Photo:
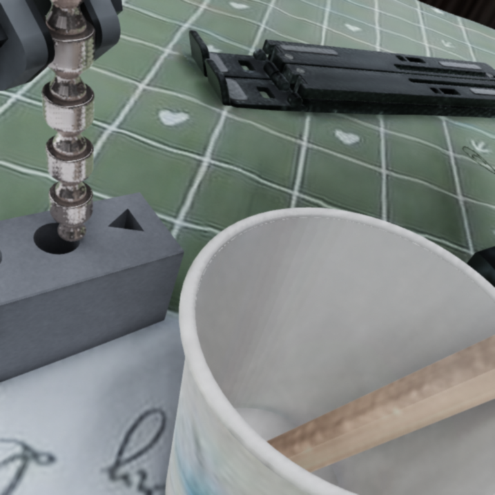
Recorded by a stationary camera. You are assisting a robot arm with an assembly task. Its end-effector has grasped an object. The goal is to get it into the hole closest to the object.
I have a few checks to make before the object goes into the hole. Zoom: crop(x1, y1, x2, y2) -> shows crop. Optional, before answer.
crop(0, 60, 210, 270)
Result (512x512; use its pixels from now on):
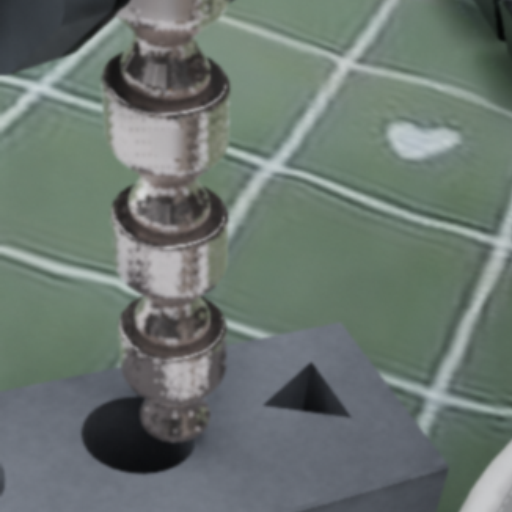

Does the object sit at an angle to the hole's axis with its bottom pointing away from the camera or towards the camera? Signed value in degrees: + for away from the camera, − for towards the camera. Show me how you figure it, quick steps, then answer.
If it were straight, the object would be seen about 46° from end-on
It's seen about 43° from end-on
Its back end leans 46 - 43 = 3° towards the camera, so its bottom points away from the camera
So: 3

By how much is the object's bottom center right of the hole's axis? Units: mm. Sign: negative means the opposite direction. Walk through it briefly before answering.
Bottom at (175, 419), hole at (140, 434)
Gap along the axis ≈ 2.5 mm
Pushed straight in, it lands at (174, 434)
Its miss has a component of 34.1 px right
Scale that way ≈ 8.76 px/mm
Offset = 34.1 / 8.76 = 3.9 mm
So: 3.9

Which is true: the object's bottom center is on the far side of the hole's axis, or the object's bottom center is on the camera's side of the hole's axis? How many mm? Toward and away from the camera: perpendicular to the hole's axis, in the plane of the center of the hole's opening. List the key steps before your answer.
Bottom at (175, 419), hole at (140, 434)
Gap along the axis ≈ 2.5 mm
Pushed straight in, it lands at (174, 434)
Its miss has a component of 2.7 px away from the camera
Scale that way ≈ 5.83 px/mm
Offset = 2.7 / 5.83 = 0.5 mm
So: Far side, 0.5 mm
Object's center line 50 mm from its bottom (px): (165, 53)
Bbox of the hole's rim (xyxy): [81, 397, 196, 473]
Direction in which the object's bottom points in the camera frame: [-0.21, 0.66, 0.72]
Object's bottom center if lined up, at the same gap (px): (141, 419)
